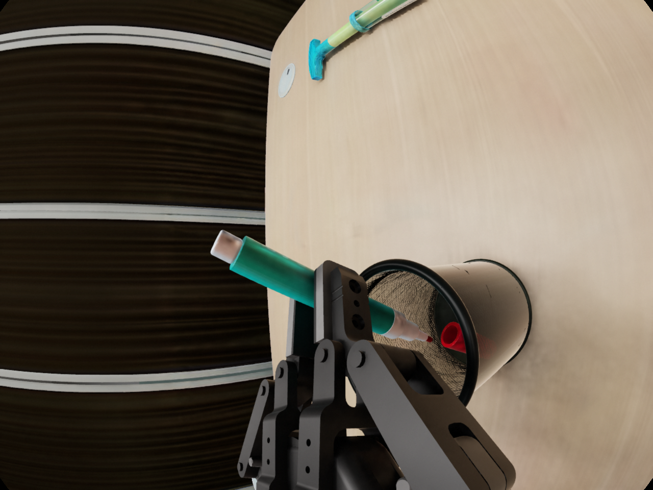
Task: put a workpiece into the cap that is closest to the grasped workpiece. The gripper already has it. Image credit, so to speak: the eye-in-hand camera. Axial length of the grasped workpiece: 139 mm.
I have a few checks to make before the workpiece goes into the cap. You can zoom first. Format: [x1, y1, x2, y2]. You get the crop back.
[370, 290, 470, 390]
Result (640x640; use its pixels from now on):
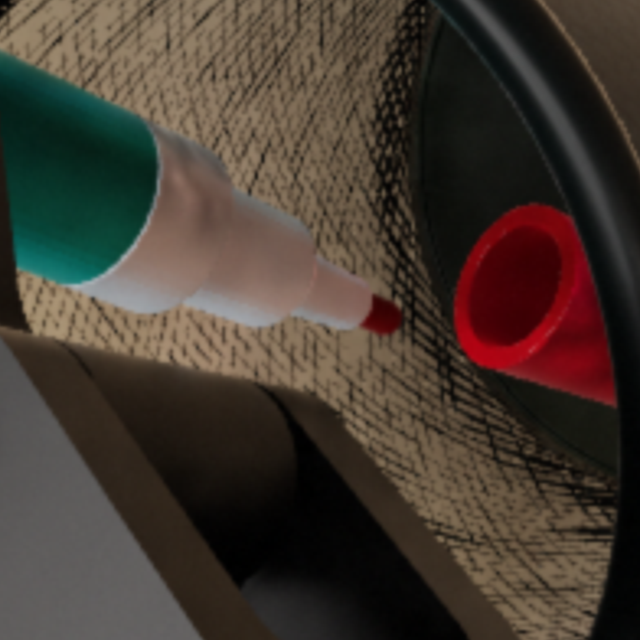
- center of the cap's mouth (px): (512, 285)
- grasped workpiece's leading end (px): (393, 321)
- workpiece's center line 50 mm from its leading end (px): (39, 174)
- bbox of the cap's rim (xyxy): [467, 224, 559, 346]
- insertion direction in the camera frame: [0.88, 0.43, 0.20]
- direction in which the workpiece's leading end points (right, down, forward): [0.81, 0.45, 0.38]
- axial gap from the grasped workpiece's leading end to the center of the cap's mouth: 4.4 mm
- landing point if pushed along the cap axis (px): (424, 332)
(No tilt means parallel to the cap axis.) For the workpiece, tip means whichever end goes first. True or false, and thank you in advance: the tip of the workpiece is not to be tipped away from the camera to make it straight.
True
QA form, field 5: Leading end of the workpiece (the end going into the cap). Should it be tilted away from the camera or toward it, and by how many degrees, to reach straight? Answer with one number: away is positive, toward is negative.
-11°
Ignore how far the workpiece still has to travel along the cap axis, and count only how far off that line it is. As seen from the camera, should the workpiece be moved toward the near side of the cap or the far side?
near
